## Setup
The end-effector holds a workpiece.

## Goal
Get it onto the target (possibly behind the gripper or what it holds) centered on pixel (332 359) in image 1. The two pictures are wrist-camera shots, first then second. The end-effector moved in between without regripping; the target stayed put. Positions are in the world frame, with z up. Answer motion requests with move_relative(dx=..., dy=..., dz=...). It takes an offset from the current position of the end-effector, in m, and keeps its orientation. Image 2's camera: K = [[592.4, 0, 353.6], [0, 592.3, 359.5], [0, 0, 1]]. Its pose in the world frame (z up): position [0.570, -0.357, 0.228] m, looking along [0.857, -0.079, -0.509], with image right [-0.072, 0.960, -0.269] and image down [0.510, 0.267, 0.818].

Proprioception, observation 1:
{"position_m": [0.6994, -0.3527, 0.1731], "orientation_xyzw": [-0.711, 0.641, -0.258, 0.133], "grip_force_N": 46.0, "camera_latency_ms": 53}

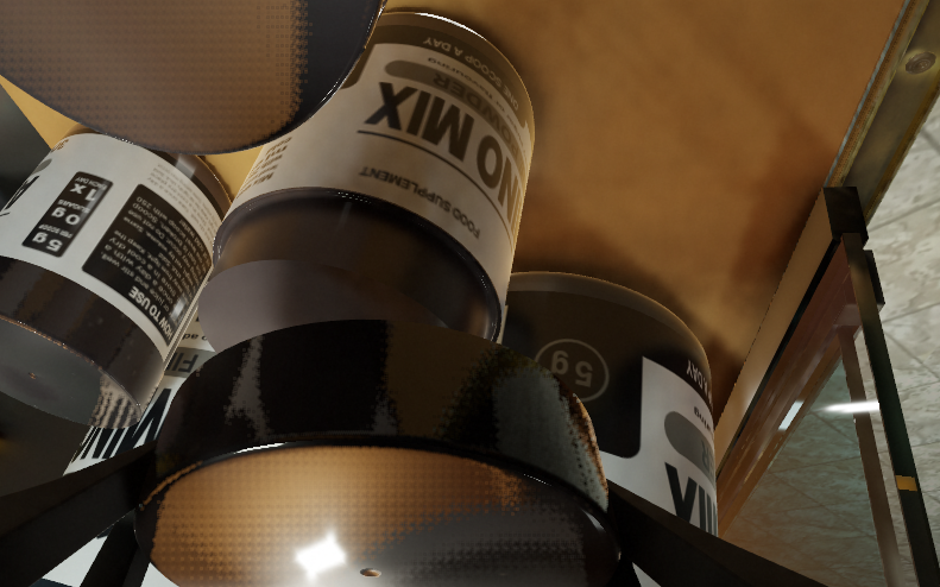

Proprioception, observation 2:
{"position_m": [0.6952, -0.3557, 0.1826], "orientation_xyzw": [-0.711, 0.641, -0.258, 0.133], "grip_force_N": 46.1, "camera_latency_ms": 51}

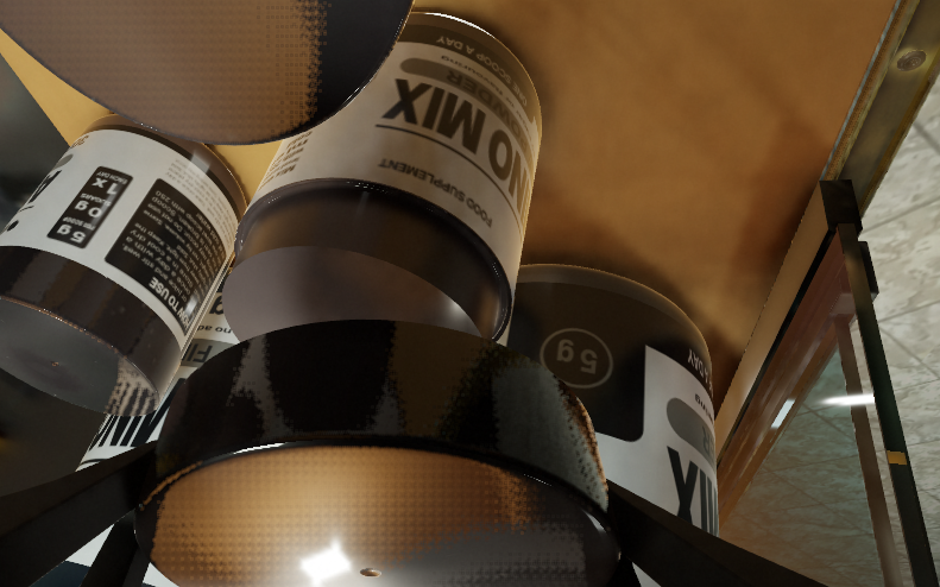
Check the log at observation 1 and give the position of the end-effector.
[0.6994, -0.3527, 0.1731]
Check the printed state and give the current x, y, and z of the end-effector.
[0.6952, -0.3557, 0.1826]
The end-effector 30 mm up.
move_relative(dx=0.0000, dy=0.0000, dz=0.0300)
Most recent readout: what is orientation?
[-0.711, 0.641, -0.258, 0.133]
